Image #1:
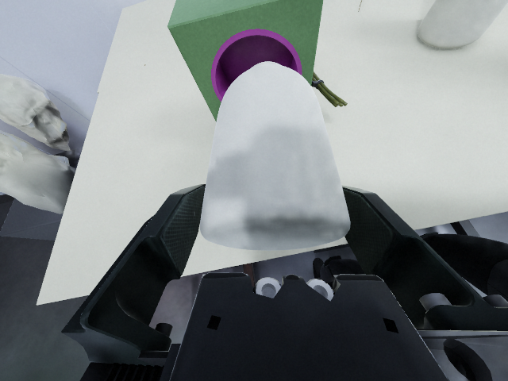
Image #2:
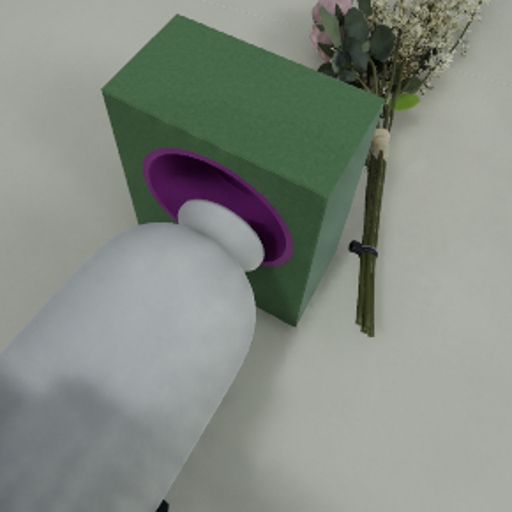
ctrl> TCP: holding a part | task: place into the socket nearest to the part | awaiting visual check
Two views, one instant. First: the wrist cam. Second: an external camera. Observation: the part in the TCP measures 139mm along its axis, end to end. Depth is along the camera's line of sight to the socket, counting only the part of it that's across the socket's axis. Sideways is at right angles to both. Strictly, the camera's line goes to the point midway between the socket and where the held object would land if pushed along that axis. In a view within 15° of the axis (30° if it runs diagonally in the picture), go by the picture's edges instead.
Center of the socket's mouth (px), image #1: [256, 84]
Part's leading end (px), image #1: [266, 89]
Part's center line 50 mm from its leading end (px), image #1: [267, 126]
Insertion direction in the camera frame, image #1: [-0.01, -0.92, 0.38]
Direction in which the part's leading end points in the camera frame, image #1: [0.01, -0.88, 0.47]
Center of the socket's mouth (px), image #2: [215, 211]
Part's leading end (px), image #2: [221, 234]
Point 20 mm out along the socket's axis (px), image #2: [192, 243]
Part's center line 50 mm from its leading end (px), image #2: [158, 318]
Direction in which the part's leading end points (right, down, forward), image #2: [0.49, -0.64, 0.59]
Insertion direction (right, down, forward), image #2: [0.49, -0.70, 0.52]
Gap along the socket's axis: 9.2 mm
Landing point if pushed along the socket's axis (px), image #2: [231, 220]
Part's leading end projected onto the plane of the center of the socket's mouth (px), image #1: [265, 82]

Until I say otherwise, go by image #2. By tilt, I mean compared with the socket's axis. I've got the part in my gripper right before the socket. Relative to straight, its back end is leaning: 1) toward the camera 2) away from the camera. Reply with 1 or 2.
1

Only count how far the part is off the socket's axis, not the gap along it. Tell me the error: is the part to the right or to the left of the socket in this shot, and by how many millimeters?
To the right, 8.7 millimeters

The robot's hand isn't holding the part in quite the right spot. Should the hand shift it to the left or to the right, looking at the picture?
It should shift it to the left.

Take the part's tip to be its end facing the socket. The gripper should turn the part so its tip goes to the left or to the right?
So the tip goes to the left.

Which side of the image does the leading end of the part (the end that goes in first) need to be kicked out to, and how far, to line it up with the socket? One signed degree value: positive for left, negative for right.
2°
